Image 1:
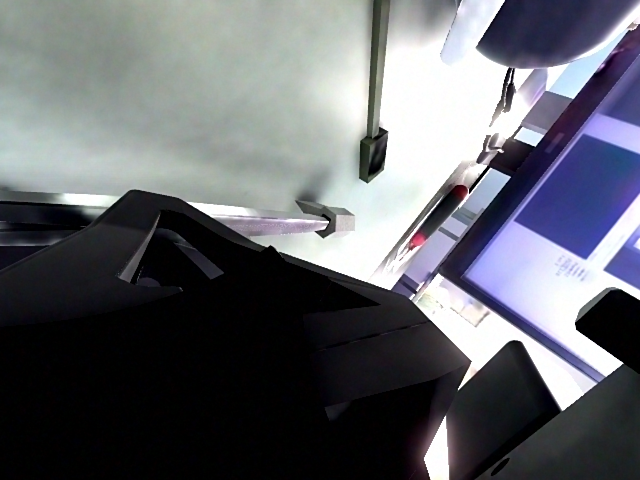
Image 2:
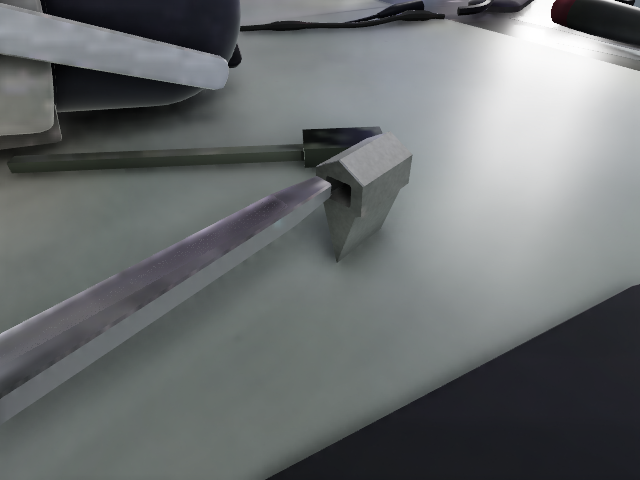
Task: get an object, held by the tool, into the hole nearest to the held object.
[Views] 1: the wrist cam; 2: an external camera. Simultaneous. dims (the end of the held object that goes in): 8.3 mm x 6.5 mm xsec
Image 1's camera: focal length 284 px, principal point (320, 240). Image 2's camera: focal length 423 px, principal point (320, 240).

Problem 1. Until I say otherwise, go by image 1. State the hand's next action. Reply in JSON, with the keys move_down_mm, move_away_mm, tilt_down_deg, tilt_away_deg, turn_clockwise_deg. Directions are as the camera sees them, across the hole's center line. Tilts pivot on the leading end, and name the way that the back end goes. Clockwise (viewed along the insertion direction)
{"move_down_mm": -0.5, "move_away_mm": 3.6, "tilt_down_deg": 0, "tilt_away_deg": 0, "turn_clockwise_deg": -7}
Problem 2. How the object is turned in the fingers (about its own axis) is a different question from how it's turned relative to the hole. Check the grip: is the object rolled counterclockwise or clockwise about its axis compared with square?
Clockwise
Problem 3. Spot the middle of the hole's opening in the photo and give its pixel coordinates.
(323, 222)
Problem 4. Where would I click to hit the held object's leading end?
(324, 223)
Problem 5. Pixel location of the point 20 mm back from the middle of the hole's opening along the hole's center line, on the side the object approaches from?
(303, 222)
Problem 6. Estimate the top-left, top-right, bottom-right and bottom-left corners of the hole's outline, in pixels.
(322, 212), (331, 219), (324, 232), (316, 225)
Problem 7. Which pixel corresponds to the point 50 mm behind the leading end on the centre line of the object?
(262, 222)
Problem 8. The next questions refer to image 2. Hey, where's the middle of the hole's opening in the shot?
(338, 191)
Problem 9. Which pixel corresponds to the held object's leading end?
(323, 186)
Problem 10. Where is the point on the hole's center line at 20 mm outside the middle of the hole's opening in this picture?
(288, 222)
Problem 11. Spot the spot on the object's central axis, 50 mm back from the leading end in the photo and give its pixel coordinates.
(163, 280)
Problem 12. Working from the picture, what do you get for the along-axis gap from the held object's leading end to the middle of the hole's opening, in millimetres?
5 mm
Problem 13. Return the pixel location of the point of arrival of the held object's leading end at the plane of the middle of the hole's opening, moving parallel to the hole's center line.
(334, 179)
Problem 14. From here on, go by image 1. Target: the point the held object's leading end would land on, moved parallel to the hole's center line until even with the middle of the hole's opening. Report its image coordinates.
(328, 223)
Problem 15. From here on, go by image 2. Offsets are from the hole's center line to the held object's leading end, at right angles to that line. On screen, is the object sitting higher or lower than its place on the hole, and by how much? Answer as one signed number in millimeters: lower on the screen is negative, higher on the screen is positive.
+3 mm
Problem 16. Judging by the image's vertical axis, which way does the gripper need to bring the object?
Down
